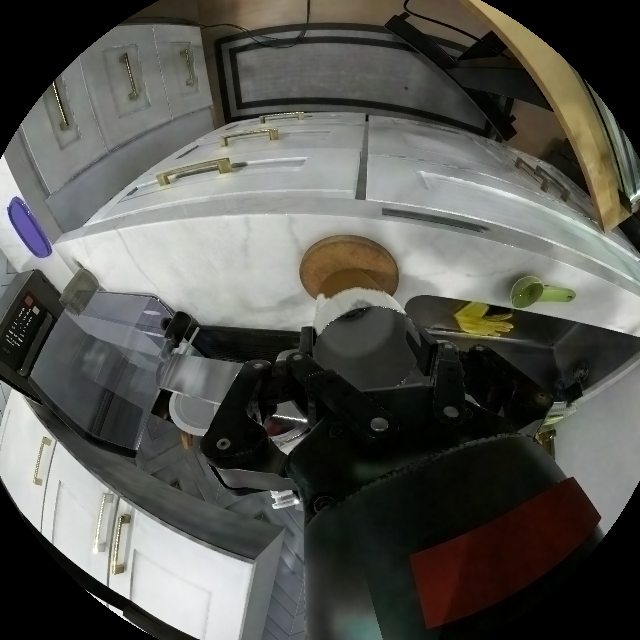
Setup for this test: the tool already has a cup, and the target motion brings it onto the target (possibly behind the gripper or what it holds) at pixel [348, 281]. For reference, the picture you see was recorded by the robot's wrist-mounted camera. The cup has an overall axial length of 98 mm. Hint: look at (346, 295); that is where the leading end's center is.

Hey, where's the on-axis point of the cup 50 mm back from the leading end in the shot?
(355, 320)

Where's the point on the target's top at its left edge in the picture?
(299, 275)

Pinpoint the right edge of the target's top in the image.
(397, 288)

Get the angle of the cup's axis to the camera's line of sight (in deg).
23.5 deg

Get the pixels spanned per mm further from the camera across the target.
0.7

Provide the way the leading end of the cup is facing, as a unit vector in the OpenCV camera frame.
[-0.04, -0.47, 0.88]

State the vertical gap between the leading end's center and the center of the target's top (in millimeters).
18.6 mm

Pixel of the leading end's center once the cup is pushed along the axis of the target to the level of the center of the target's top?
(348, 281)

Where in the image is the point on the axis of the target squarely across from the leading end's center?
(346, 295)

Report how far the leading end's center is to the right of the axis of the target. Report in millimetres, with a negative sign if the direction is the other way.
0.1

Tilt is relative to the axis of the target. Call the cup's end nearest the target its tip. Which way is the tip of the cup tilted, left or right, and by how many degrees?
Left, 10.6 degrees

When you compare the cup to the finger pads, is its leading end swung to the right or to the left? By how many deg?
right, 0.5 deg

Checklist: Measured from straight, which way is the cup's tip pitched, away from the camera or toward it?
The tip is pitched 27.5° away from the camera.

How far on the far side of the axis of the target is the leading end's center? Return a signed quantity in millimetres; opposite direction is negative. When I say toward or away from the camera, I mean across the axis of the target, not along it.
-0.4

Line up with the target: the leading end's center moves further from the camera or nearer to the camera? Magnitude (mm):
further, 0.4 mm
